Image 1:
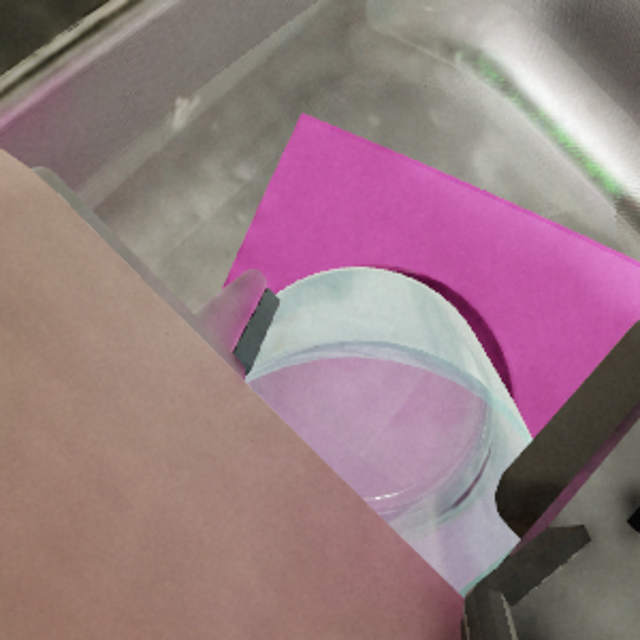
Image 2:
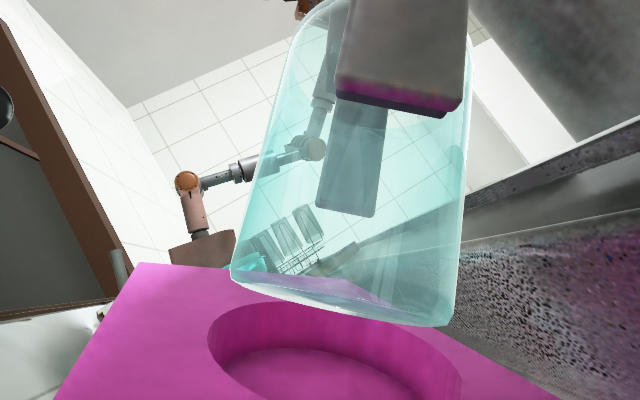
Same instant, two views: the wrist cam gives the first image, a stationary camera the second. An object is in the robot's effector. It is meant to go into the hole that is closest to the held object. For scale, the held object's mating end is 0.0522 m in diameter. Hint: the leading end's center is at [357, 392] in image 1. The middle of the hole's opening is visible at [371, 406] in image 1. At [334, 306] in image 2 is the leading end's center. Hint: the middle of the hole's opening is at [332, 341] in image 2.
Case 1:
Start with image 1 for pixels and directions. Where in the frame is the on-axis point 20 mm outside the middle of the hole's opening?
[350, 411]
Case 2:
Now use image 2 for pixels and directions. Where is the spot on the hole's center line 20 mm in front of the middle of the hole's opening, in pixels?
[347, 259]
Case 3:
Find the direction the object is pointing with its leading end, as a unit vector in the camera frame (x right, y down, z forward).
[-0.20, 0.91, -0.37]
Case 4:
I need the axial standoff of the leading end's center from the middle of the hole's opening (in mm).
9.2 mm
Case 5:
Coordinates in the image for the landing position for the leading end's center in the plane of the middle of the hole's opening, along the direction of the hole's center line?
[327, 345]
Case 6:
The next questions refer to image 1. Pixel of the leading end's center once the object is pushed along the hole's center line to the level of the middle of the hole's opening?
[367, 390]
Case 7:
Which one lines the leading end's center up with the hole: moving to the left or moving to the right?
Right
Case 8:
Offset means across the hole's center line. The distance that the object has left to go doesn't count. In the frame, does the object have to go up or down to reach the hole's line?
It has to go down in the frame.
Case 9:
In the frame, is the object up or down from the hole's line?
It's up from the line in the frame.
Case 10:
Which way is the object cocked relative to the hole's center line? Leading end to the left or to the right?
Left
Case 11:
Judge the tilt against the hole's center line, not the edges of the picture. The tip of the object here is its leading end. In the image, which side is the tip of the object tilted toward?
Left
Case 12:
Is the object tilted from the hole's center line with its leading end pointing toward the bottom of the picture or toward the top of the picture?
Up
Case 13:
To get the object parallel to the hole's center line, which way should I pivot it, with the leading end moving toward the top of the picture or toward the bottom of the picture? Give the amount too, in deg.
Down, 16°
